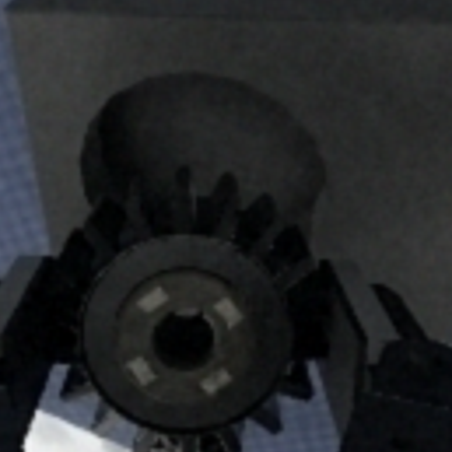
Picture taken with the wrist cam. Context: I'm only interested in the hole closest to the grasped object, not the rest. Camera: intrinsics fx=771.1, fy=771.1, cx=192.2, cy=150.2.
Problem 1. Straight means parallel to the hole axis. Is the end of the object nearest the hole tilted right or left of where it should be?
left
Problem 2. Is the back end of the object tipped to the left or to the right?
right
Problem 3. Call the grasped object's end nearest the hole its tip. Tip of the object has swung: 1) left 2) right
1
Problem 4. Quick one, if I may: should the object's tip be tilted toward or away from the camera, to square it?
Toward
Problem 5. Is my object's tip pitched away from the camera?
Yes.
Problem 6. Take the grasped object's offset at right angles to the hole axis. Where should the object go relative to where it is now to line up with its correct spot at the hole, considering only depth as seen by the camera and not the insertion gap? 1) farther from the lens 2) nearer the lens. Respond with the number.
2
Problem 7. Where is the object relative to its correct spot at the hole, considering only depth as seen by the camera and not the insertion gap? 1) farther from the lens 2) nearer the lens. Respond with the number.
1
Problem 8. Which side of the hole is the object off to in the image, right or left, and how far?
Right, 4 mm
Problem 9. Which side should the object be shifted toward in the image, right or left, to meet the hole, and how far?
Left, 4 mm
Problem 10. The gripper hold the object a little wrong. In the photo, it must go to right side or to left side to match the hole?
Left side
